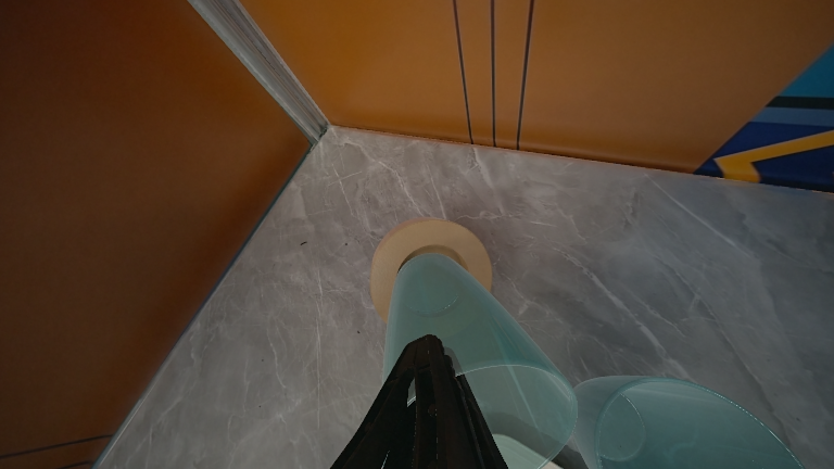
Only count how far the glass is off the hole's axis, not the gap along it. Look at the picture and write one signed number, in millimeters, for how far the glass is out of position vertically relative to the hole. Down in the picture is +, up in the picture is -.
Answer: -1.7 mm

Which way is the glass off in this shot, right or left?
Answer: It's off to the left.

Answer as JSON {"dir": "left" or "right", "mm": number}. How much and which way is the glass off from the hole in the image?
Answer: {"dir": "left", "mm": 5.7}

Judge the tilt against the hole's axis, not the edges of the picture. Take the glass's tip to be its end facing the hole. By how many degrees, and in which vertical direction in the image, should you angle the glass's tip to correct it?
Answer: 12° down
